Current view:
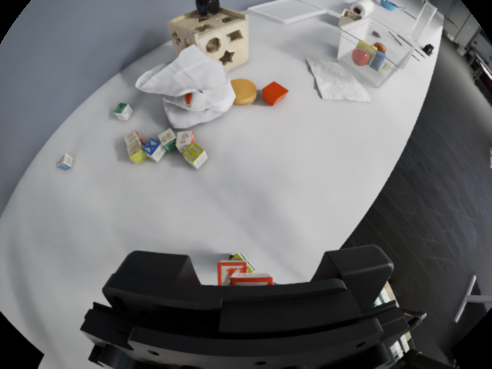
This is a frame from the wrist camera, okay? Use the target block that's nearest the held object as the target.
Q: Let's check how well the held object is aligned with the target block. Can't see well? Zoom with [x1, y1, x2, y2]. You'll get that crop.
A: [200, 240, 300, 340]
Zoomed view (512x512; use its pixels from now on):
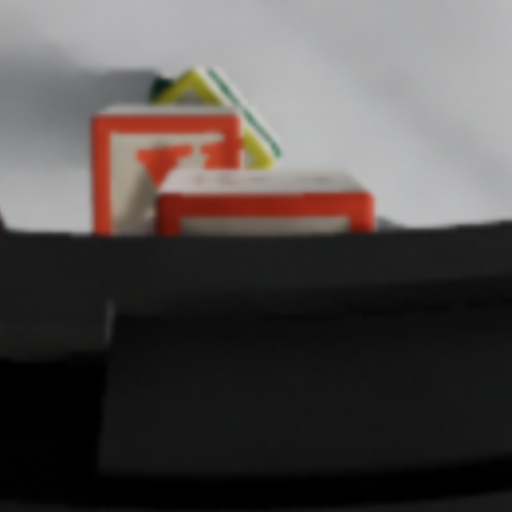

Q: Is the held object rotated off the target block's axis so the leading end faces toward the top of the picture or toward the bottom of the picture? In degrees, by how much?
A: Unclear from this view: somewhere between 8° up and 29° down. A closer look or another angle would help.

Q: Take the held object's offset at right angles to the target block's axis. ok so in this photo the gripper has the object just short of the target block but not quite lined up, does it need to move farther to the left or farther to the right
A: farther to the left

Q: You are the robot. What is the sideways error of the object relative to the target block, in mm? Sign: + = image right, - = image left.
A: +17.8 mm

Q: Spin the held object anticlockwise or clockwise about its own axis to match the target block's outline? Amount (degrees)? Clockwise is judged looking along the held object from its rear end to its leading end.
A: anticlockwise, 1°

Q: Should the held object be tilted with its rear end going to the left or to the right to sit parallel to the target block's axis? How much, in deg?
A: Unclear from this view: probably between 19° left and 18° right. I'd look again from closer, or from another side.

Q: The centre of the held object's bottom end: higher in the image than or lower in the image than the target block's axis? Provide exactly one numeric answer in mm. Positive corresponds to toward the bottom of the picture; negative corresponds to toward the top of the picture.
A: +6.3

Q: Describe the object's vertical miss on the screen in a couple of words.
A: Too far down

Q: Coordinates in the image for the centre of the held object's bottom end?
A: (259, 254)

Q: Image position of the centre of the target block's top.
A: (167, 188)

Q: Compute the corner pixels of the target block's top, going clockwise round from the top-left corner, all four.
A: (90, 113), (243, 114), (245, 261), (91, 258)

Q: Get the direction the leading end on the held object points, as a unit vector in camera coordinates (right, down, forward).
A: [0.00, 0.32, 0.95]

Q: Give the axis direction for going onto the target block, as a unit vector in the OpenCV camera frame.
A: [0.01, 0.32, 0.95]

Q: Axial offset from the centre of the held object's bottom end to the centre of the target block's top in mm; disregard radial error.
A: Hard to tell when looking along the axis: roughly 18 to 40 mm. A look from the side would help.

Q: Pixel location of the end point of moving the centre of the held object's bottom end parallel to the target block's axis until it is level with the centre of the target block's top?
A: (257, 219)

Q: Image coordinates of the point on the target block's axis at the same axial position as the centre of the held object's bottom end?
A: (151, 217)
